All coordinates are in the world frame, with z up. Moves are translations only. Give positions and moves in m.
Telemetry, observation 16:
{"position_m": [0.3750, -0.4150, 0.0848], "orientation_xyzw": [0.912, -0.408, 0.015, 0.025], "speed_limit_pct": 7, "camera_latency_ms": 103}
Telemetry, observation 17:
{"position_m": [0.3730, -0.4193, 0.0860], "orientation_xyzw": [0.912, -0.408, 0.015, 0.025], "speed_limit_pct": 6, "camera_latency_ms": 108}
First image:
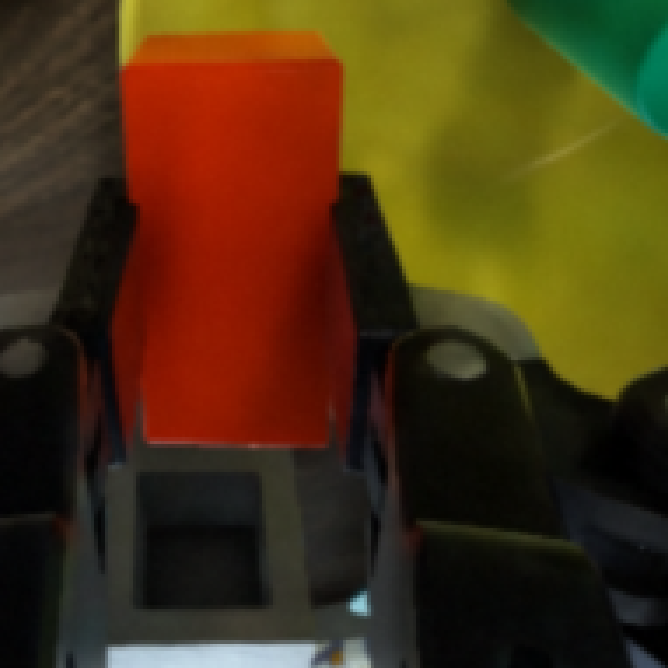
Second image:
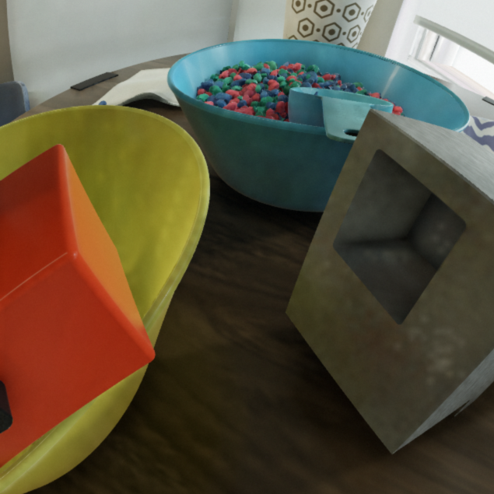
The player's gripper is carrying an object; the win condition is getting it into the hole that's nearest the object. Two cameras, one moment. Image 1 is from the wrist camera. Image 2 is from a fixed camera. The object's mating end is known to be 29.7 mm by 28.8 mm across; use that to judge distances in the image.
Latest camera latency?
108 ms
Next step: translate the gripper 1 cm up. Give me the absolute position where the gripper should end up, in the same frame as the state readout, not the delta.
[0.3730, -0.4193, 0.0960]
